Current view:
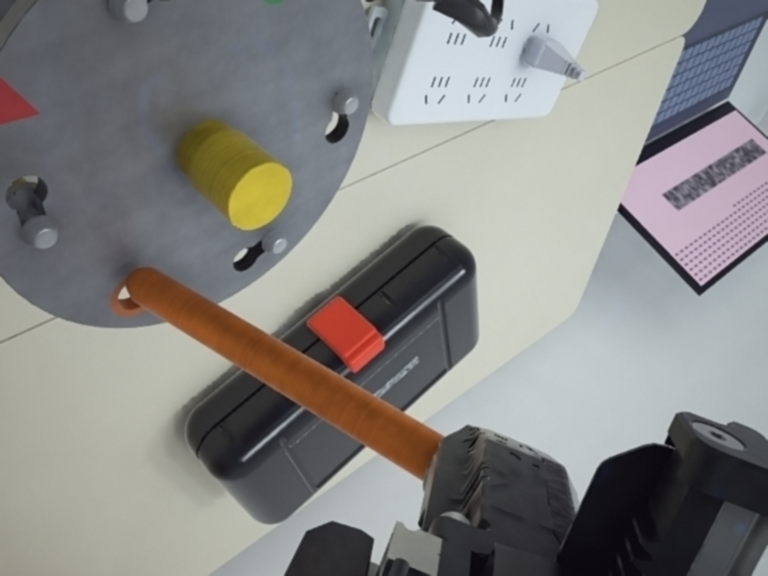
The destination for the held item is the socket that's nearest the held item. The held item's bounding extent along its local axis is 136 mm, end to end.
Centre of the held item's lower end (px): [136, 280]
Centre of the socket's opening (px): [136, 293]
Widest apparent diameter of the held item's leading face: 32 px
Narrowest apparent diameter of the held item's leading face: 22 px
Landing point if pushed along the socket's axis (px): [129, 272]
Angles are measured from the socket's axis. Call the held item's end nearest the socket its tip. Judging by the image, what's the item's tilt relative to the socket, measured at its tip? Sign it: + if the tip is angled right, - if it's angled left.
-13°
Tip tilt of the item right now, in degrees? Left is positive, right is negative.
+13°
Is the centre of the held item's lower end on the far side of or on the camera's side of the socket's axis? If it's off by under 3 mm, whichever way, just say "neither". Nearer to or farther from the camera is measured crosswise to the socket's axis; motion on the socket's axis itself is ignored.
Camera's side
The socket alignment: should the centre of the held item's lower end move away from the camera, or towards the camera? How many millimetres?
Away, 9.9 mm
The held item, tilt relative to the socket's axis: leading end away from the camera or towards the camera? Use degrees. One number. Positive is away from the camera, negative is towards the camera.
2
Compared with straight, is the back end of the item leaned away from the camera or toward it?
Toward the camera
